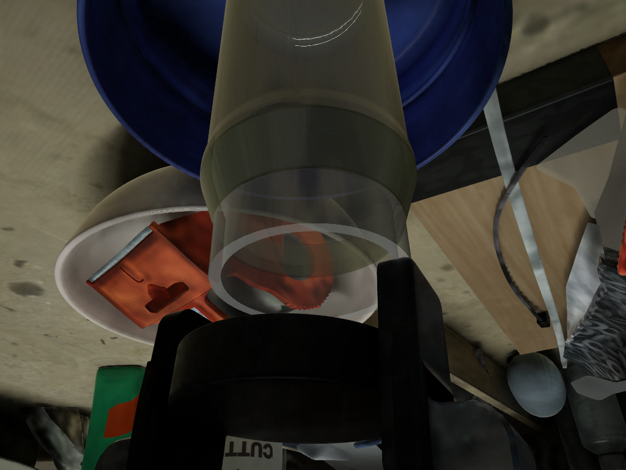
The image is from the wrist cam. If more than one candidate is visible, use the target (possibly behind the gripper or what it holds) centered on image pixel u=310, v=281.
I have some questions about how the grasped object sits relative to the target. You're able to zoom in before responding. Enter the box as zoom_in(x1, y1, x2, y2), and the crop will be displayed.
zoom_in(100, 80, 490, 470)
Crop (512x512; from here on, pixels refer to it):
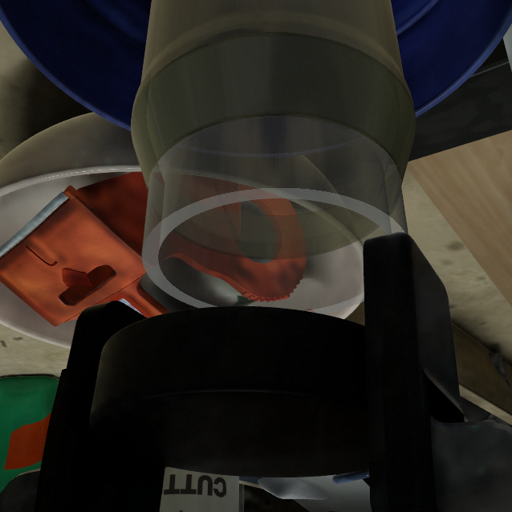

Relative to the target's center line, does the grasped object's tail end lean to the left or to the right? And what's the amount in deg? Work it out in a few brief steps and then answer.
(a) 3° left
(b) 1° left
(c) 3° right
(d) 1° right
Leading end at (258, 371)
10 mm back along its center line: (254, 434)
If it were straight, that would be at (258, 434)
The difference has a component of 3.6 px to the left
At about 6.5 px/mm, that's 3.6 / 6.5 = 0.6 mm
Its tail end leans asin(0.6 / 10) = 3° that way, so its leading end points to the right
So: a

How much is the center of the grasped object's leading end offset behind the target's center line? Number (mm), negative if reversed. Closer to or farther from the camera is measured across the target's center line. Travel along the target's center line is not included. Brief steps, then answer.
Leading end at (258, 371), target at (276, 263)
Gap along the axis ≈ 10.9 mm
Pushed straight on, it lands at (257, 309)
Its miss has a component of 44.7 px away from the viewer
Scale that way ≈ 2.8 px/mm
Offset = 44.7 / 2.8 = 16.0 mm
So: 16.0

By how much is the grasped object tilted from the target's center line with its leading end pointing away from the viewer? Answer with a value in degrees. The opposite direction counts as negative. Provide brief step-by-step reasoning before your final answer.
Leading end at (258, 371)
10 mm back along its center line: (254, 434)
If it were straight, that would be at (258, 434)
The difference has a component of 0.0 px away from the viewer
At about 1.76 px/mm, that's 0.0 / 1.76 = 0.0 mm
Its tail end leans asin(0.0 / 10) = 0° that way
So: 0

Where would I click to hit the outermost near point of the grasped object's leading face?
(255, 304)

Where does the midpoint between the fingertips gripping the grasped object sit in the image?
(254, 280)

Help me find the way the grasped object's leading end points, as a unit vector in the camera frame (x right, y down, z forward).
[0.03, -0.83, 0.55]

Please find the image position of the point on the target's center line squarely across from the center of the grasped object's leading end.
(277, 331)
